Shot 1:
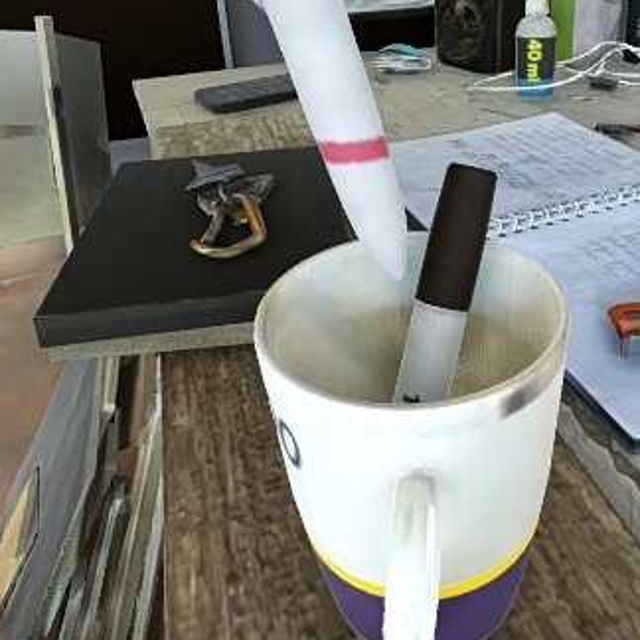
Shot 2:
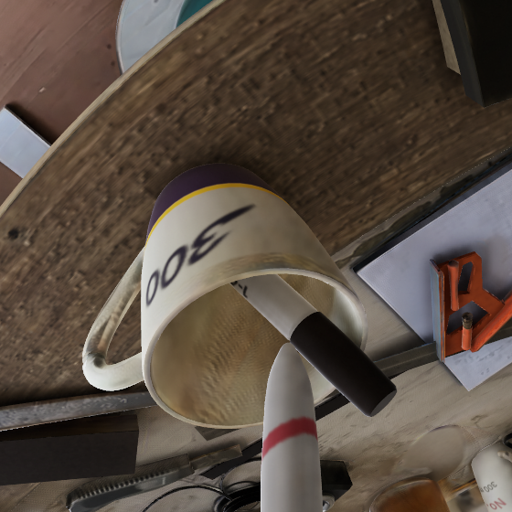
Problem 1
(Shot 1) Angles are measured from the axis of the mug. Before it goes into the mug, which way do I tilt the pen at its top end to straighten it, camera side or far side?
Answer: Far side
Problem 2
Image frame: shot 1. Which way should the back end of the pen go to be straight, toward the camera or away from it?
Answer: Away from the camera, by 13°.
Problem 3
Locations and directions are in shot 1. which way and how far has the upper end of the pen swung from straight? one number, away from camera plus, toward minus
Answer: -13°
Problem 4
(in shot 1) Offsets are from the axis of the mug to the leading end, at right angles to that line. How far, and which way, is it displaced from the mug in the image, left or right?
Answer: 3 mm left
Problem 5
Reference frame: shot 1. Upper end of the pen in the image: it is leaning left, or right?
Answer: left
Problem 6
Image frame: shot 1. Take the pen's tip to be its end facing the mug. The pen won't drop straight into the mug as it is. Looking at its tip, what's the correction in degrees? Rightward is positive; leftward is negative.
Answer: -12°
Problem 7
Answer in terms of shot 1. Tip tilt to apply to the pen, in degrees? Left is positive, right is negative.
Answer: +12°
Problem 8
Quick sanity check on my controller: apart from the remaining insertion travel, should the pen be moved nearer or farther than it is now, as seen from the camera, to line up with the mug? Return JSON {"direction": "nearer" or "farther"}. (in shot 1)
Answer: {"direction": "nearer"}
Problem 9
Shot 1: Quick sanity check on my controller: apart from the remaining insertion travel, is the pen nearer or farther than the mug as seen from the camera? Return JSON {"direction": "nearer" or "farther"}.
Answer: {"direction": "farther"}
